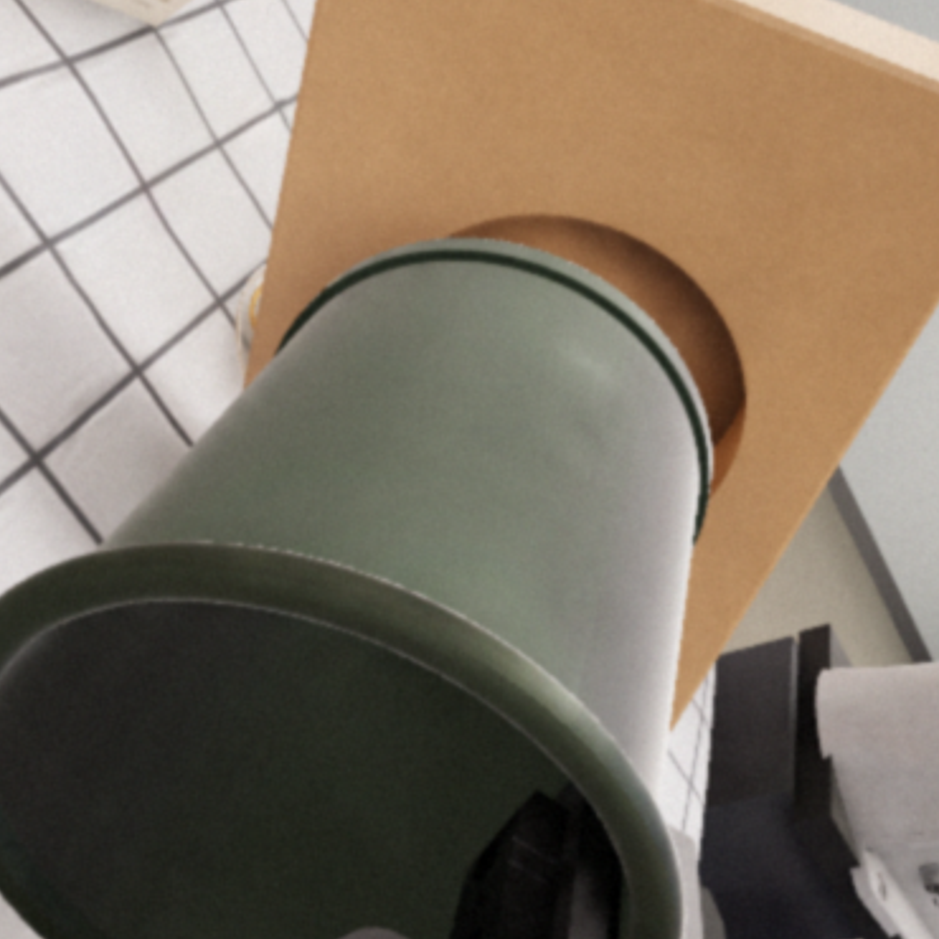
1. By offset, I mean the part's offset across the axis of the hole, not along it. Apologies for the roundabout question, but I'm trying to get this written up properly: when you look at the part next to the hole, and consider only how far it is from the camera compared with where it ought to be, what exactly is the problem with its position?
It's too close to the camera
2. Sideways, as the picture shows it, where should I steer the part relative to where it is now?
Further right
